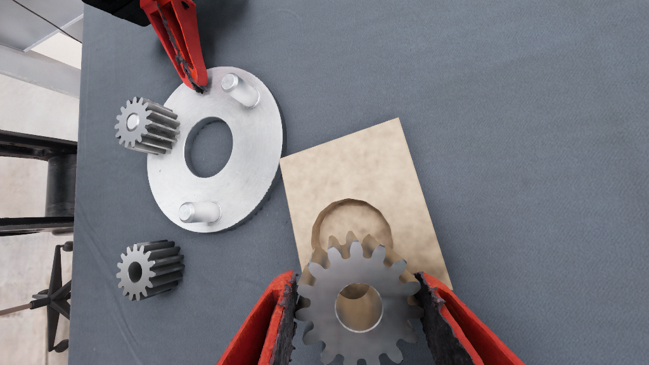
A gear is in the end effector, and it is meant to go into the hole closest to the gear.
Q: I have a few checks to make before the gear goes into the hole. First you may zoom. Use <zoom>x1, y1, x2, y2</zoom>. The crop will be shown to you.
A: <zoom>220, 125, 460, 365</zoom>
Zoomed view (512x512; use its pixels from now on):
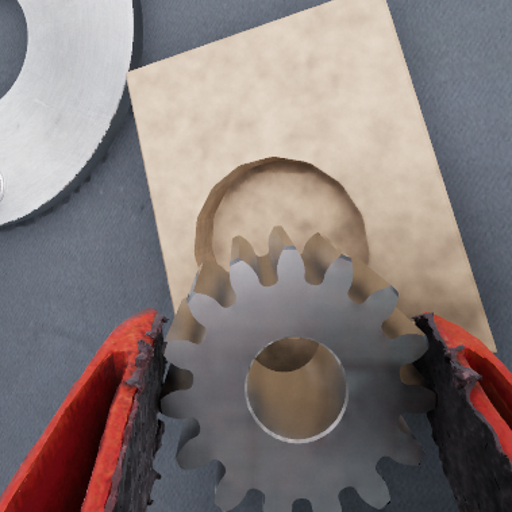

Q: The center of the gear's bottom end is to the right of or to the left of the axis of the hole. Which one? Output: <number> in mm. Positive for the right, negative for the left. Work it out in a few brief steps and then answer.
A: Leading end at (282, 332), hole at (276, 245)
Gap along the axis ≈ 20.2 mm
Pushed straight in, it lands at (300, 308)
Its miss has a component of 22.6 px to the right
Scale that way ≈ 4.09 px/mm
Offset = 22.6 / 4.09 = 5.5 mm
=> 5.5

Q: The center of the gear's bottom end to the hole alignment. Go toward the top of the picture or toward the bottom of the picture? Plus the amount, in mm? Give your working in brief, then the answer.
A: Leading end at (282, 332), hole at (276, 245)
Gap along the axis ≈ 20.2 mm
Pushed straight in, it lands at (300, 308)
Its miss has a component of 61.4 px toward the bottom of the picture
Scale that way ≈ 4.24 px/mm
Offset = 61.4 / 4.24 = 14.5 mm
=> up, 14.5 mm

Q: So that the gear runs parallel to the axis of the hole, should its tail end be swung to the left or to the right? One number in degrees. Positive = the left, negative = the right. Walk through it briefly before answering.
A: Leading end at (282, 332)
20 mm back along its center line: (292, 374)
If it were straight, that would be at (257, 367)
The difference has a component of 34.9 px to the right
At about 6.07 px/mm, that's 34.9 / 6.07 = 5.7 mm
Its tail end leans asin(5.7 / 20) = 17° that way, so its leading end points to the left
=> 17
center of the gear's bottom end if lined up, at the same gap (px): (255, 257)
